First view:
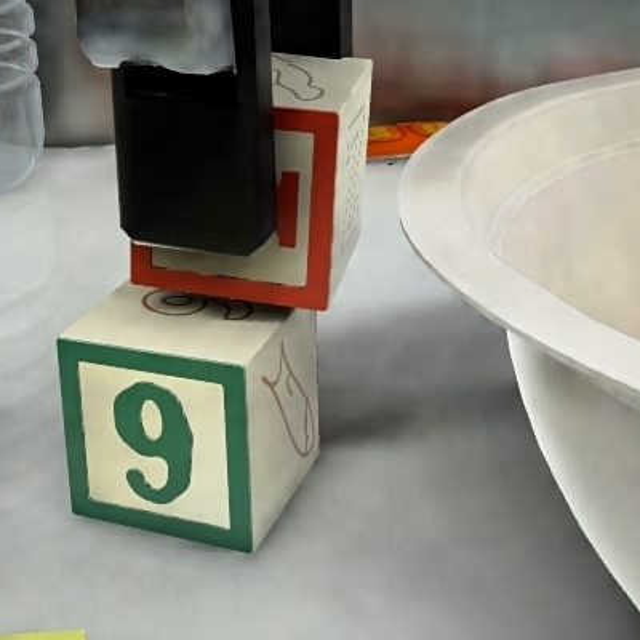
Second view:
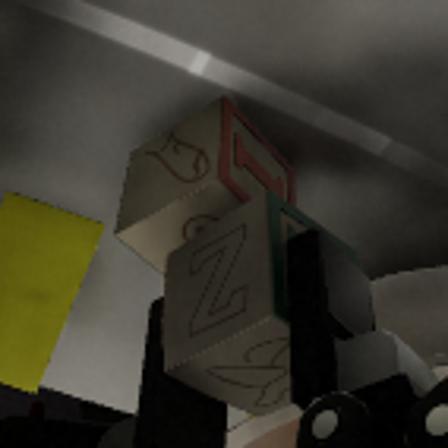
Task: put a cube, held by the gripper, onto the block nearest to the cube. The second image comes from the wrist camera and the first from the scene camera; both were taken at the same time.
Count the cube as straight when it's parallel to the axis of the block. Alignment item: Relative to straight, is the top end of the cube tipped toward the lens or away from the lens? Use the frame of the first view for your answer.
The top end is tipped 2° toward the lens.

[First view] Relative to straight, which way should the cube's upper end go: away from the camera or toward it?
Its upper end should go away from the camera.

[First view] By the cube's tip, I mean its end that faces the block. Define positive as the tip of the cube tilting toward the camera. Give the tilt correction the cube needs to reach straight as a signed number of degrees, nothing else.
2

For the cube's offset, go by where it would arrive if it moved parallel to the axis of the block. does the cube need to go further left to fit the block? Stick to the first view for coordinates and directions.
yes

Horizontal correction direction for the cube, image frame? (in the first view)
left

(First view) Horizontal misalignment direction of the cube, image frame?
right

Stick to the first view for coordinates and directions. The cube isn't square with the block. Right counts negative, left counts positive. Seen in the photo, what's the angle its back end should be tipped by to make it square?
4°

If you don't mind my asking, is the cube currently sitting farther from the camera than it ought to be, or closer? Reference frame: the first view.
farther

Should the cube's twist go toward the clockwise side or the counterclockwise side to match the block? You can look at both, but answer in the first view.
clockwise

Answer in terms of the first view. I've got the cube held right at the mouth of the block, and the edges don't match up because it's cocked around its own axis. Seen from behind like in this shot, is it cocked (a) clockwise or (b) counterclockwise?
b
